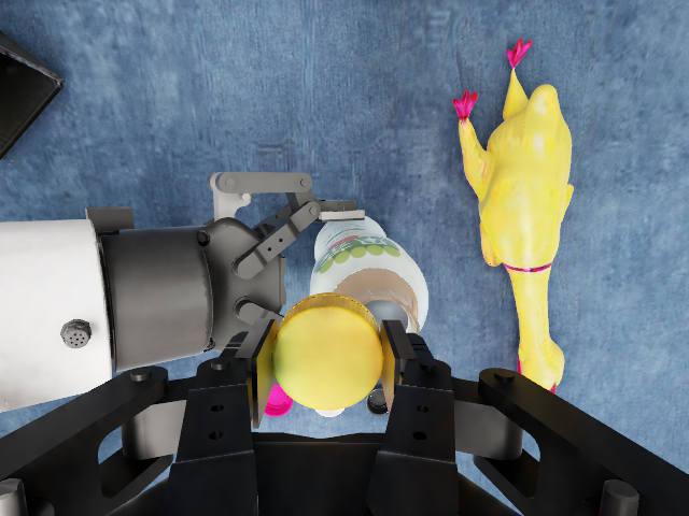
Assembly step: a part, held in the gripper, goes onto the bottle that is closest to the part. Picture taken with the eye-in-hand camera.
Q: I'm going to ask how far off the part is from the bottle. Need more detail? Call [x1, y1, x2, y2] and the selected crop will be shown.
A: [190, 200, 480, 490]
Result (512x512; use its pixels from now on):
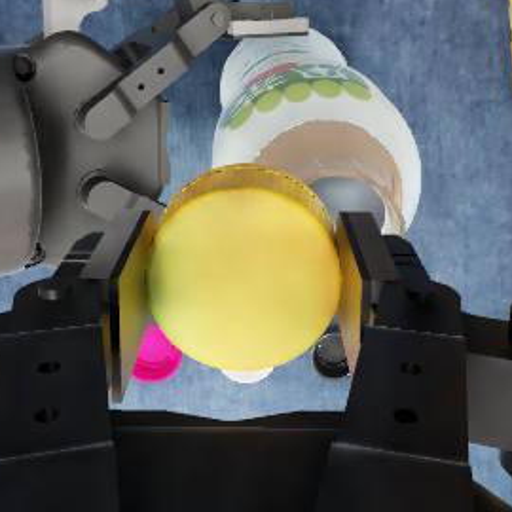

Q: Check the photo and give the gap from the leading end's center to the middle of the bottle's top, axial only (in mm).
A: 15 mm

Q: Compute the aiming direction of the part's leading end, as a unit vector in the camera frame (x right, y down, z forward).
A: [-0.01, -0.18, 0.98]

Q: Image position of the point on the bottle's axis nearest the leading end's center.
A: (347, 263)

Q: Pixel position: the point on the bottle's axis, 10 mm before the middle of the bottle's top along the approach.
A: (343, 253)

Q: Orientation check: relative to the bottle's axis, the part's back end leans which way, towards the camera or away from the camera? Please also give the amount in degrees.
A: towards, 1.2°

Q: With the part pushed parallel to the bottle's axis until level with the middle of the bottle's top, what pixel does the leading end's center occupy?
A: (243, 225)

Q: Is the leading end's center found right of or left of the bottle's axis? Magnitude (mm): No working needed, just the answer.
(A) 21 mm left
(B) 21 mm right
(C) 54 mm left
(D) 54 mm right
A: A

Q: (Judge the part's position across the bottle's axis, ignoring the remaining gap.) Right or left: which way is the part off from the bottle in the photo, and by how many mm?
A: Left, 21 mm

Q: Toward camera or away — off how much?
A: 9 mm toward the camera.

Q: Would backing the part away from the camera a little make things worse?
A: No

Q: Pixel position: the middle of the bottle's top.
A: (337, 237)

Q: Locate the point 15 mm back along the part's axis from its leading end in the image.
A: (243, 279)

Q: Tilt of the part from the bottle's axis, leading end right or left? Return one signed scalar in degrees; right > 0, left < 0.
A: 3.3

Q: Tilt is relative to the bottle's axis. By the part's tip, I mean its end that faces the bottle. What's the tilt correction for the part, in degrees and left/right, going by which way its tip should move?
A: 3.3° left
